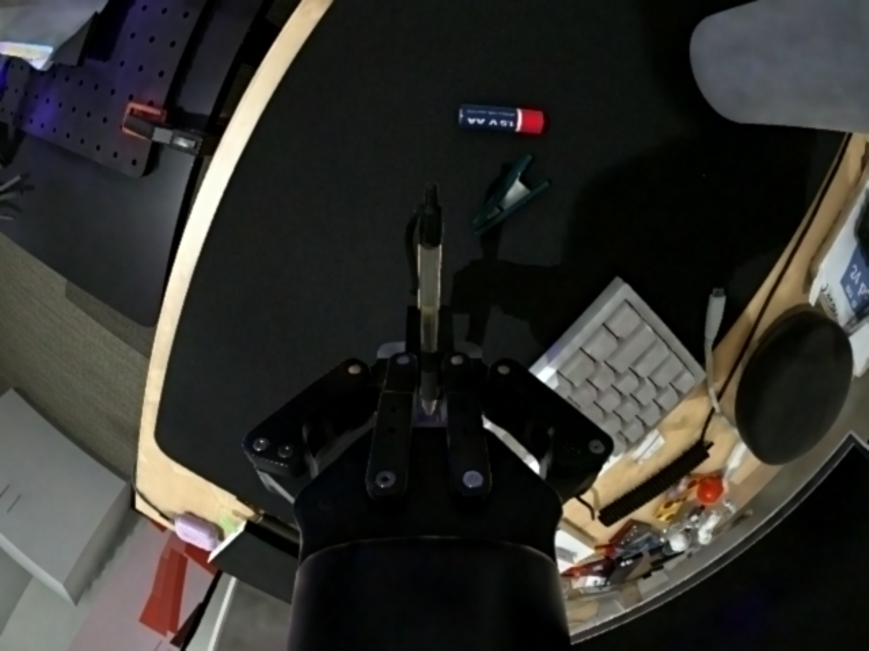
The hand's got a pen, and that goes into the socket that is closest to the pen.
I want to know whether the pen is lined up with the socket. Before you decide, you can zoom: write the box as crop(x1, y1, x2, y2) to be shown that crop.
crop(330, 340, 470, 480)
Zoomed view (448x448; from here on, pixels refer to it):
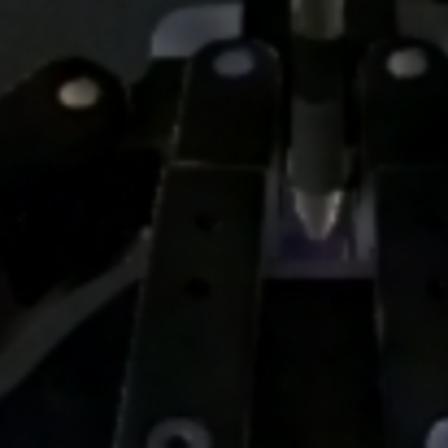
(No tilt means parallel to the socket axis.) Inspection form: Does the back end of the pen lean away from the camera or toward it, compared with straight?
The back end leans 13° toward the camera.
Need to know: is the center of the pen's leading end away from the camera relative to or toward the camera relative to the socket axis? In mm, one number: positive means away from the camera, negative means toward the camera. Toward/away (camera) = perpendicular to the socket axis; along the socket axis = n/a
3
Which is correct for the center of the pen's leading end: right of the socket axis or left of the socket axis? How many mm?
3 mm right
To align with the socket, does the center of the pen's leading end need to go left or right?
Left
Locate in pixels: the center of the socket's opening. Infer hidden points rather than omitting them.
(300, 247)
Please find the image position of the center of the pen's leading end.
(317, 233)
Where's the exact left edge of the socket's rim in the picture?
(273, 247)
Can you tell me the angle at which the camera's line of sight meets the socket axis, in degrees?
51
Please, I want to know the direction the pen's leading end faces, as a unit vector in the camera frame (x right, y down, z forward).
[-0.01, 0.79, 0.62]
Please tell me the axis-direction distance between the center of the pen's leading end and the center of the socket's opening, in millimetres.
1
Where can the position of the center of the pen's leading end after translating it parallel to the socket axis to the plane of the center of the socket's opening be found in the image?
(317, 239)
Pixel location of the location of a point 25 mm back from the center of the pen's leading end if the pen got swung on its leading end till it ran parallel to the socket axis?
(318, 126)
